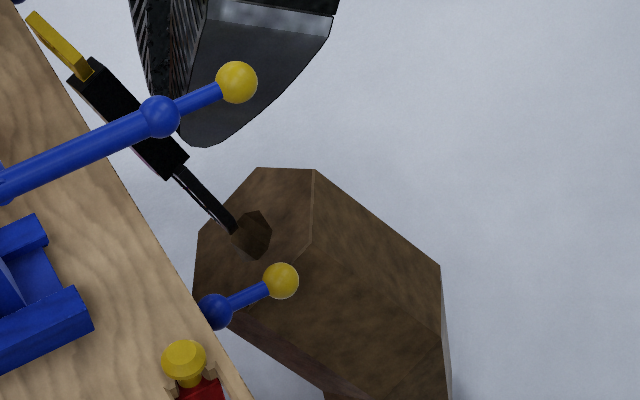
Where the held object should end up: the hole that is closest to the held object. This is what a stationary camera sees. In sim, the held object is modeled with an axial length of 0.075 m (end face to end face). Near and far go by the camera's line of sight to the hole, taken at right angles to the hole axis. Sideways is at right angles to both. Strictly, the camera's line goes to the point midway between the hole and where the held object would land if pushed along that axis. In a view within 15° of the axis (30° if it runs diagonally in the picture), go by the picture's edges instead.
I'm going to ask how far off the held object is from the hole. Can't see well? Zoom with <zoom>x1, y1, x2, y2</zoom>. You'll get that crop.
<zoom>40, 50, 380, 390</zoom>
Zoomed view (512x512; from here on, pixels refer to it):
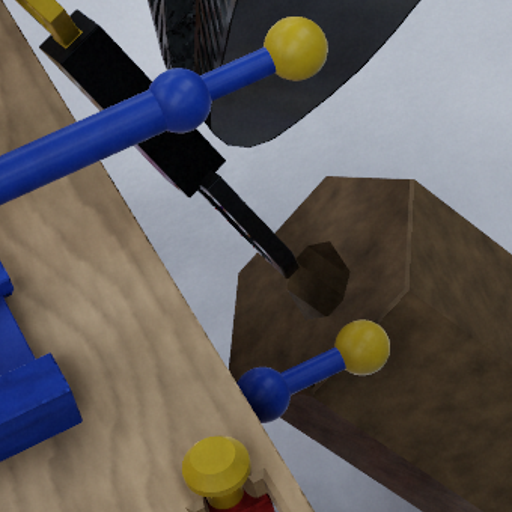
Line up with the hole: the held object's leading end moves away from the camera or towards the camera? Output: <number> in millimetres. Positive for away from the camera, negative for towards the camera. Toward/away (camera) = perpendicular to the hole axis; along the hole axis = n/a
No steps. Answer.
-2.0
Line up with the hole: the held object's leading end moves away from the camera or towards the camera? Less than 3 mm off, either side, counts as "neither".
neither
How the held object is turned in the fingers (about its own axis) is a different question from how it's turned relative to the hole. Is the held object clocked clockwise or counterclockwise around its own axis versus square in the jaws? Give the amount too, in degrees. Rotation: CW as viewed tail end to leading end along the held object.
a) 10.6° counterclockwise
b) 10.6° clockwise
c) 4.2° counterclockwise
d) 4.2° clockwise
a
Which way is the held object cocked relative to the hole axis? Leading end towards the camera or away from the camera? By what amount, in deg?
away, 1.1°
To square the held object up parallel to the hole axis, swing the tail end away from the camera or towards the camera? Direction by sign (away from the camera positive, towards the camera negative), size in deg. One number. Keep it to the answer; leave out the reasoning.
1.1
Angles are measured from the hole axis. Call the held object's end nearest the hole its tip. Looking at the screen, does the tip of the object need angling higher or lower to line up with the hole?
Higher
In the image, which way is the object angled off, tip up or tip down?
Tip down
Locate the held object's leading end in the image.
(293, 272)
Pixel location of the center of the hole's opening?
(317, 280)
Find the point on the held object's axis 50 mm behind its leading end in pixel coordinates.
(95, 64)
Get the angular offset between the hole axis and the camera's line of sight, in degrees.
56.8°
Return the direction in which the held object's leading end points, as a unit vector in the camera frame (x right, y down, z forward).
[0.55, 0.62, 0.57]
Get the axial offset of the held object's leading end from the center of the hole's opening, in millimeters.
3.2 mm
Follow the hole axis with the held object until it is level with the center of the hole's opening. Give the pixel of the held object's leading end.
(307, 282)
